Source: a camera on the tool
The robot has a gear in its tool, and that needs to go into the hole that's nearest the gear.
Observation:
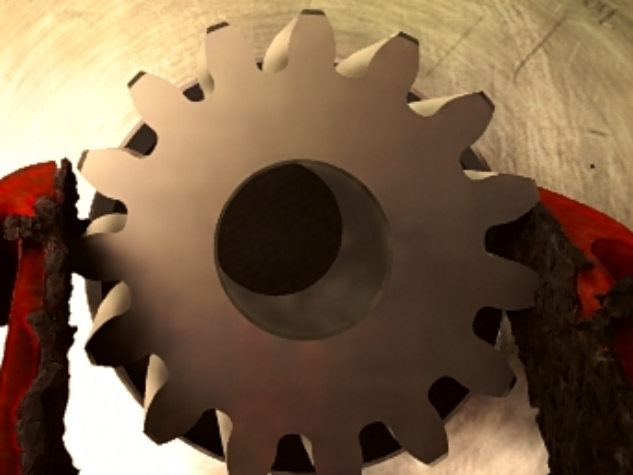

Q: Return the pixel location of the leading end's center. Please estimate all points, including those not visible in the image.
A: (274, 226)
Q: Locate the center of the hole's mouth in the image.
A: (289, 246)
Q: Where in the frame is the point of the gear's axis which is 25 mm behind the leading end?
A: (302, 249)
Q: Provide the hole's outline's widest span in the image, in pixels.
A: 428 px
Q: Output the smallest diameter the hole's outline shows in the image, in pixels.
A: 412 px
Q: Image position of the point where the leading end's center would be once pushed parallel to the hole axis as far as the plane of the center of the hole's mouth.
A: (282, 254)
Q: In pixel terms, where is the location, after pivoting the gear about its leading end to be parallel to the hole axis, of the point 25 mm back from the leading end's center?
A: (249, 145)
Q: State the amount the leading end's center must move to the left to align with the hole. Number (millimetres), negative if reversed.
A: -1
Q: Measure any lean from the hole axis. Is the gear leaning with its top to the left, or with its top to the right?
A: Top to the right
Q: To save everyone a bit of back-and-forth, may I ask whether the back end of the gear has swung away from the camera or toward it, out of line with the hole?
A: Toward
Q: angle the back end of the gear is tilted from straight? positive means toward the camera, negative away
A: +23°
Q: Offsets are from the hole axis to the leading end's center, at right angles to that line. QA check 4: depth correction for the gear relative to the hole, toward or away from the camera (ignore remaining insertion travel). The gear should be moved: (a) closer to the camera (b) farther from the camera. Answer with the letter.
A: b
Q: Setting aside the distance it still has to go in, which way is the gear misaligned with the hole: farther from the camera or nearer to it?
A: Nearer
